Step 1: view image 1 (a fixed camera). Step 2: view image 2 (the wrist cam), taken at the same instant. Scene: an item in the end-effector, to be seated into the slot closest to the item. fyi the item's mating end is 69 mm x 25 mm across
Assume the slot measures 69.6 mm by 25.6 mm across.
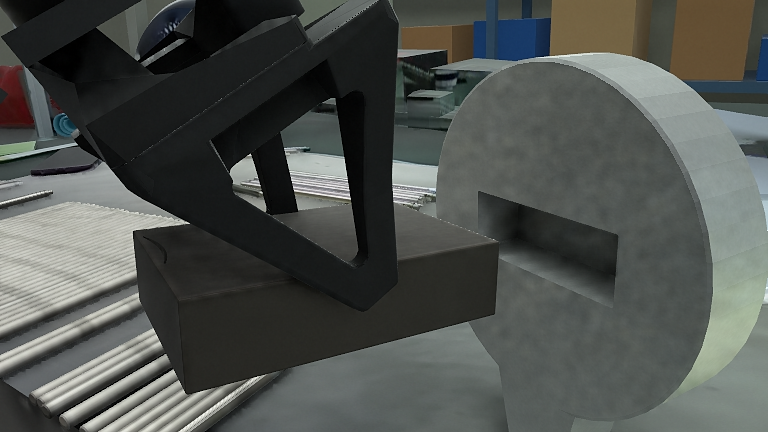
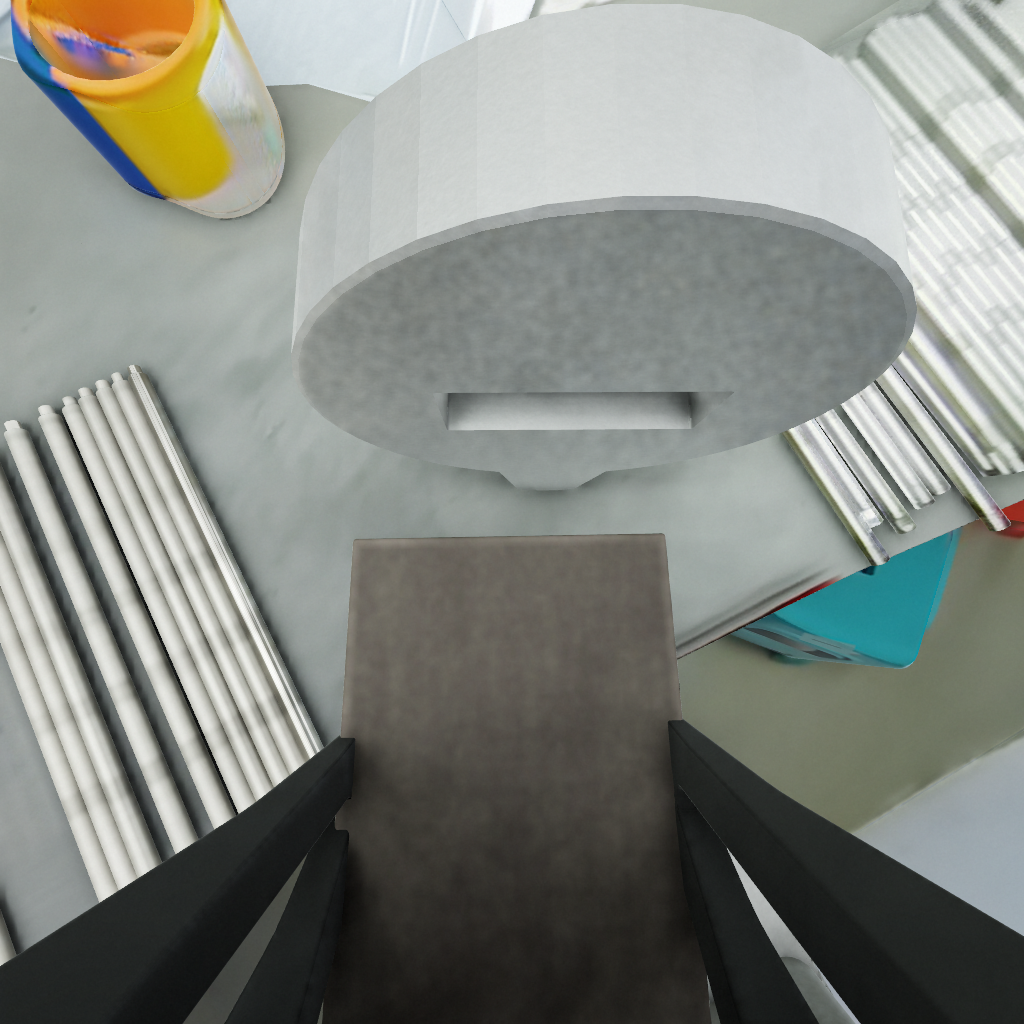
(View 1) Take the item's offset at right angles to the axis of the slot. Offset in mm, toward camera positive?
-15.8 mm
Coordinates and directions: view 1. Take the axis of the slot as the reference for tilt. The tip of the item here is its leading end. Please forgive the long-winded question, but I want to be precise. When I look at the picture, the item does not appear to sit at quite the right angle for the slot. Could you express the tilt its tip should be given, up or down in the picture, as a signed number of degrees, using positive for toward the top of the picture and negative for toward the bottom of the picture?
+4°
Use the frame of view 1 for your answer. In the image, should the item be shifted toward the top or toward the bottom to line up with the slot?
Toward the bottom
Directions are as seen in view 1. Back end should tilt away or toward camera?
away
